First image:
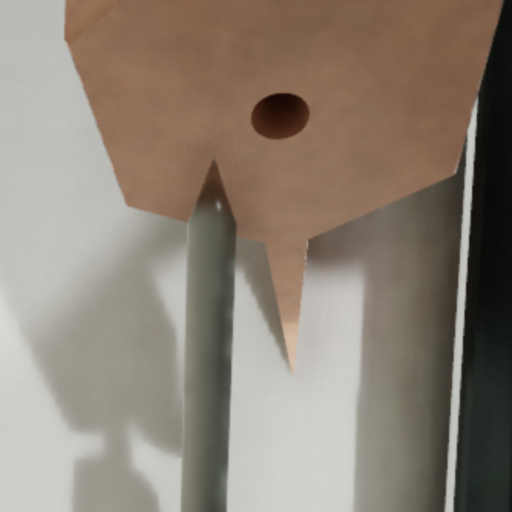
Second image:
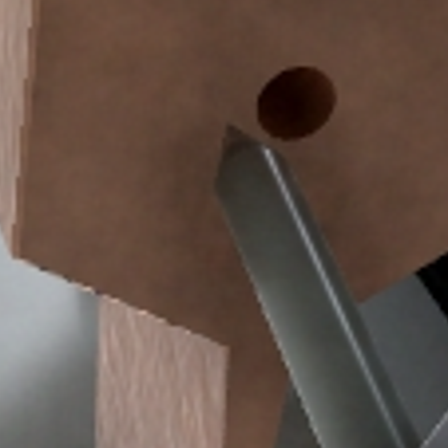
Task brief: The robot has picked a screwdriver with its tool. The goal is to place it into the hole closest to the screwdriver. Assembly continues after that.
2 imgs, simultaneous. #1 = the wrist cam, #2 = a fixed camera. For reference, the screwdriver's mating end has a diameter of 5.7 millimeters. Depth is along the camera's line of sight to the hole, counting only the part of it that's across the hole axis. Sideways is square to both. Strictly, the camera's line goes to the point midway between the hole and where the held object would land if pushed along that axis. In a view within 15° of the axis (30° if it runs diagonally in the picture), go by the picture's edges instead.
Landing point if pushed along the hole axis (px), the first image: [215, 116]
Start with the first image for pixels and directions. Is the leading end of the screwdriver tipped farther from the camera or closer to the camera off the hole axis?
Closer
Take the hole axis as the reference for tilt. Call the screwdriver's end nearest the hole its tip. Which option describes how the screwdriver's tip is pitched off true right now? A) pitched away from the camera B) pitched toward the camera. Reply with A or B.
B
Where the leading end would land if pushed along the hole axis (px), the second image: [209, 96]
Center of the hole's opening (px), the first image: [280, 117]
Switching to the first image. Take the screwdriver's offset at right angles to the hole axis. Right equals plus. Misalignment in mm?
-7.1 mm
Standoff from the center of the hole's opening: 4.3 mm
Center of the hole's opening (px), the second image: [296, 103]
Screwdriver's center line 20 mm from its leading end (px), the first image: [207, 350]
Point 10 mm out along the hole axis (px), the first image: [276, 209]
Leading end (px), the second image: [227, 122]
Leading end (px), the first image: [214, 156]
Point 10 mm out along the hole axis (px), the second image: [342, 165]
